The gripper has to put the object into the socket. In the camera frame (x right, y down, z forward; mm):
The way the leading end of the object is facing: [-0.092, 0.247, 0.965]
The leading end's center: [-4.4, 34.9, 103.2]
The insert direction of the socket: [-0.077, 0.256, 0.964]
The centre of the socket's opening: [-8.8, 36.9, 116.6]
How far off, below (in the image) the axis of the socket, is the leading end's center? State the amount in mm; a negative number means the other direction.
2

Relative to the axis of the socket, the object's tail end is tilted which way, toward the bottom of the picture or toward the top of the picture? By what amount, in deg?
0°

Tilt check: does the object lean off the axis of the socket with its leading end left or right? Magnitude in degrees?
left, 1°

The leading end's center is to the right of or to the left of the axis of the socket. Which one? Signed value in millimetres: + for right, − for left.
3
